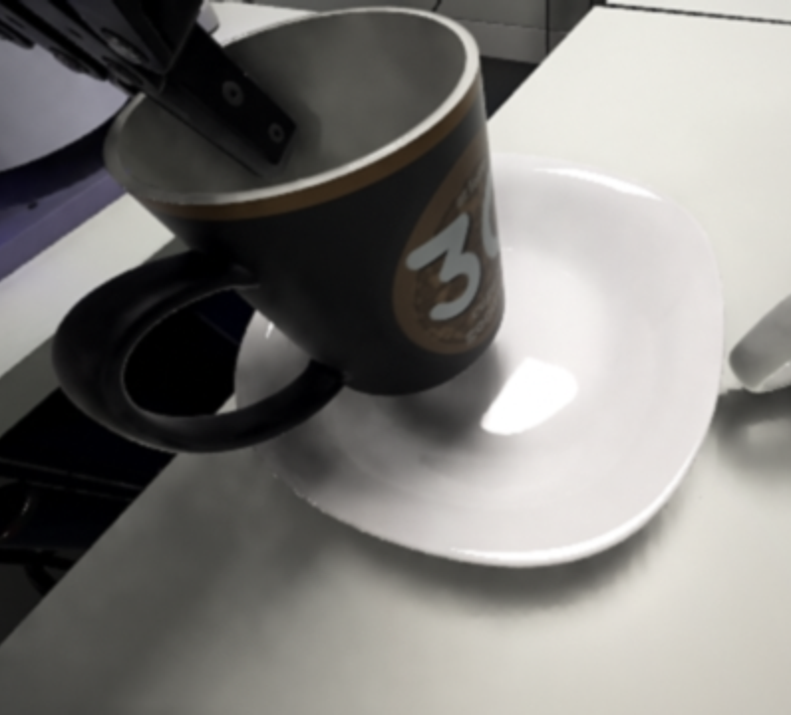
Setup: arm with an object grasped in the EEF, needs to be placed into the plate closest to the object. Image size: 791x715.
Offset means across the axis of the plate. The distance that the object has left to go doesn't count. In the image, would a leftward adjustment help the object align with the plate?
No
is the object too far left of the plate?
yes
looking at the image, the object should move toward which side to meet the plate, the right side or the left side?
the right side
